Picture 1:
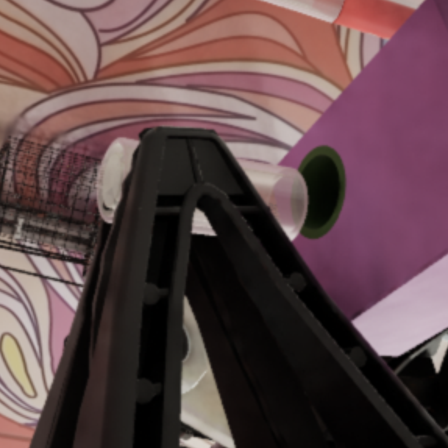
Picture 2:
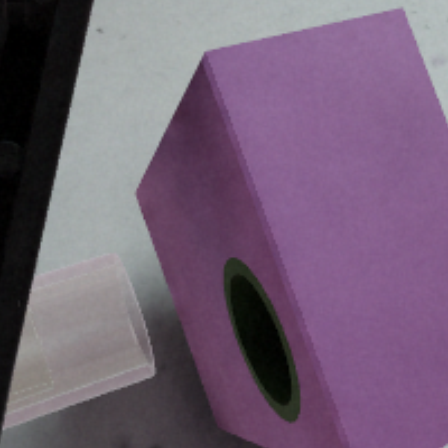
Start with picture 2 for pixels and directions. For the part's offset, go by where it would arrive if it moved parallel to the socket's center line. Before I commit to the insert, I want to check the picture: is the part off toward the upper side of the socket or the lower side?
It's off toward the upper side in the picture.
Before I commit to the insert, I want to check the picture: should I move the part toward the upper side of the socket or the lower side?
Move it toward the lower side in the picture.
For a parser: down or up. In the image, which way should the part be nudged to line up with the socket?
down
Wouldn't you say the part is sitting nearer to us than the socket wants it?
No
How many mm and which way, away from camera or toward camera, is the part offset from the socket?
3.7 mm away from the camera.
